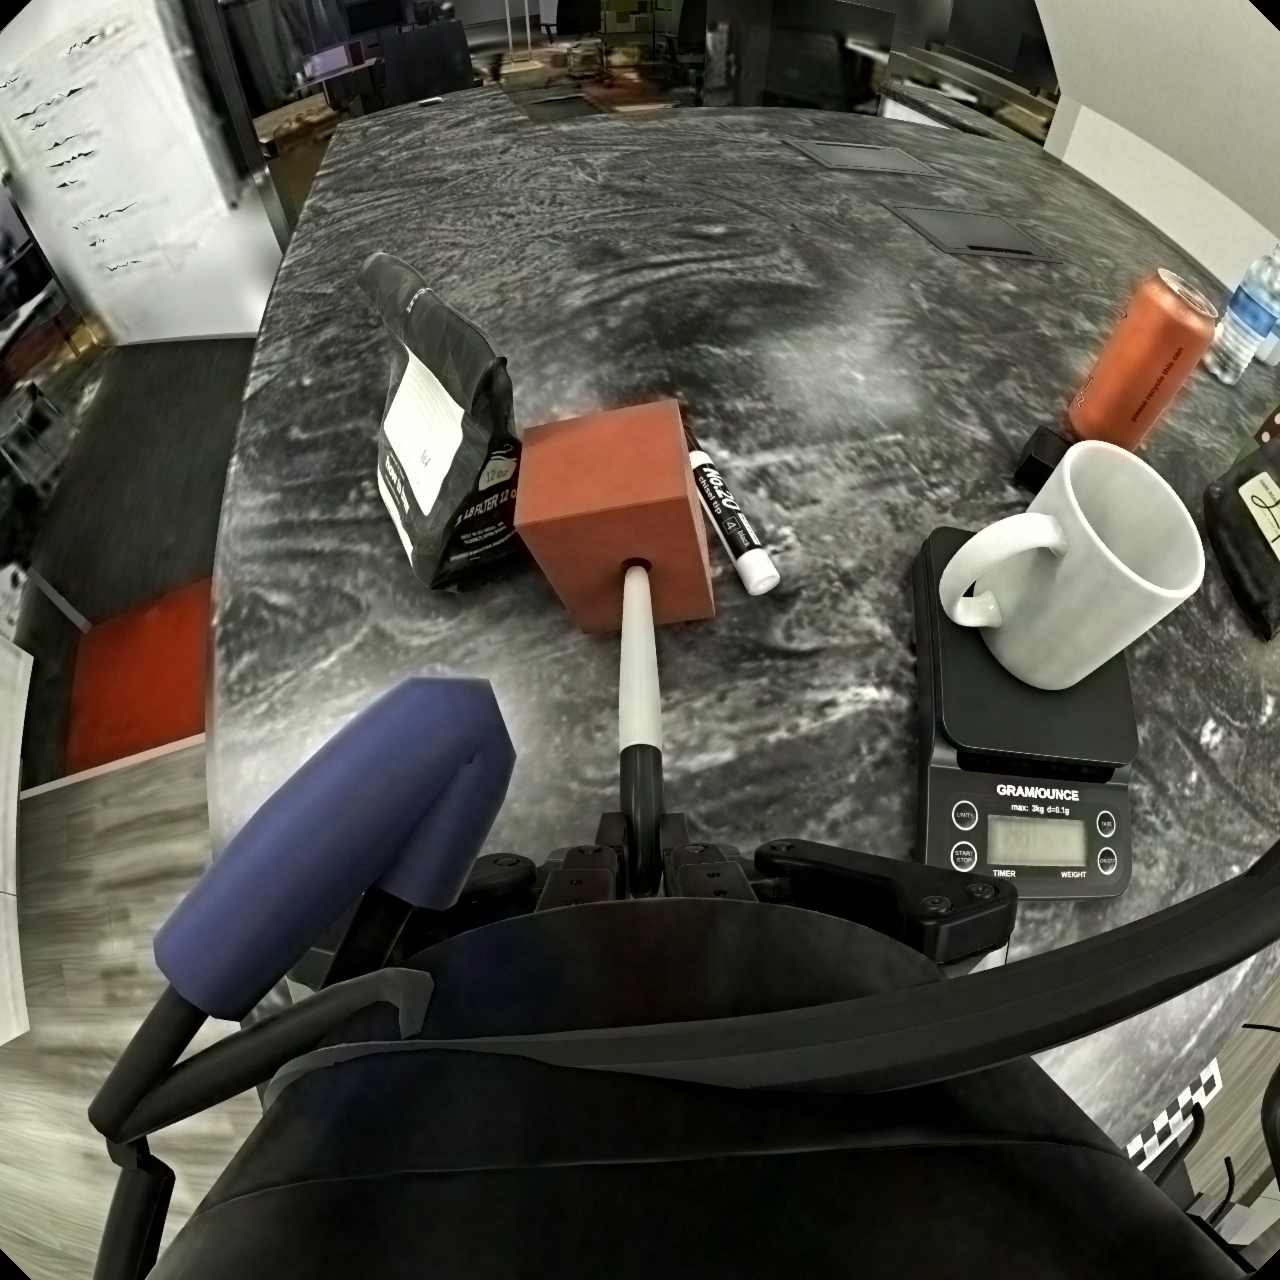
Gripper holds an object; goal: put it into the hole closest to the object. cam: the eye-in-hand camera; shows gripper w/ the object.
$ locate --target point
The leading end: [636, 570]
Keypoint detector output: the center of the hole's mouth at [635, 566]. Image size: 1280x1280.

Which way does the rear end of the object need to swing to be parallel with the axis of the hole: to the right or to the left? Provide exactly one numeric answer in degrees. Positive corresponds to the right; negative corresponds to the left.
0.6

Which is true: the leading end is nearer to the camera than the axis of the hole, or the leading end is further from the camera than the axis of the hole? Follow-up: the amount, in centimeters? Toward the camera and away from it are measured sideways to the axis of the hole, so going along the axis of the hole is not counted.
0.0 cm

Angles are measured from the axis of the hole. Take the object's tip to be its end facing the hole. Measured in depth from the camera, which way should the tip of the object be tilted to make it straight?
Toward the camera

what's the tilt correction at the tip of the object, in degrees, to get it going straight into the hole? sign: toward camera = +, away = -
+14.4°
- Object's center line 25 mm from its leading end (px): [637, 613]
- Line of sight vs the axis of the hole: 56.1°
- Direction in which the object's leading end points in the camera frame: [-0.02, -0.75, 0.66]
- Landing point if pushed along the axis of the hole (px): [636, 567]
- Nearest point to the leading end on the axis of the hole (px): [635, 570]
